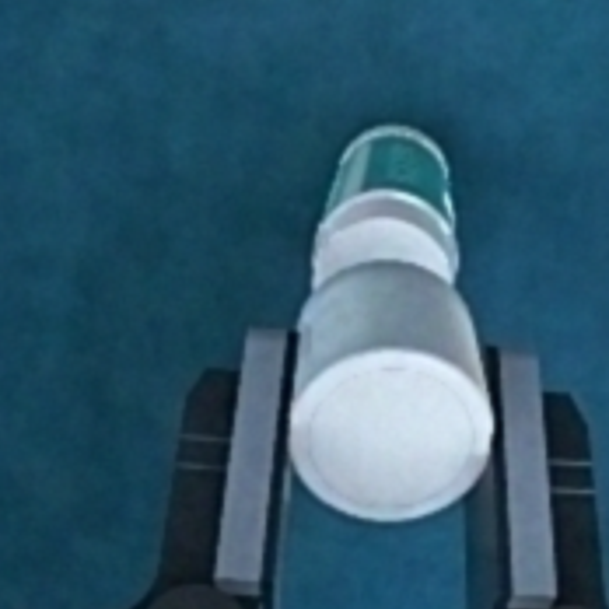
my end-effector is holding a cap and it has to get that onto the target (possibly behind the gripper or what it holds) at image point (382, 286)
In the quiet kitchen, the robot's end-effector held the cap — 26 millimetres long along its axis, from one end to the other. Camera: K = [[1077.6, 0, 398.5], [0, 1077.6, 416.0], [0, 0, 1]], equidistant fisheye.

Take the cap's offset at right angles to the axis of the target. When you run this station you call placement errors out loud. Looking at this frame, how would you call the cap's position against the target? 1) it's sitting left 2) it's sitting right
2

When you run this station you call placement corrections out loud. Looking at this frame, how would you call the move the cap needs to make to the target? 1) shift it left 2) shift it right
1

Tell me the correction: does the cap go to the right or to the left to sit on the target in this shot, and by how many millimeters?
To the left, 1.1 millimeters

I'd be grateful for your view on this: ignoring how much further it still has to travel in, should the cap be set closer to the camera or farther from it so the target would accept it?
closer

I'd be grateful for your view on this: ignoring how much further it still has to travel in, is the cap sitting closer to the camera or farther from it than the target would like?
farther

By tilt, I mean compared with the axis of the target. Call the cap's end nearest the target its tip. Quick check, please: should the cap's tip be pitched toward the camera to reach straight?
No

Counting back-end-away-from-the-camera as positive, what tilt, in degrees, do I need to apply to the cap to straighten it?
-8 degrees

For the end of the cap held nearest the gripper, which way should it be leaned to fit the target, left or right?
left
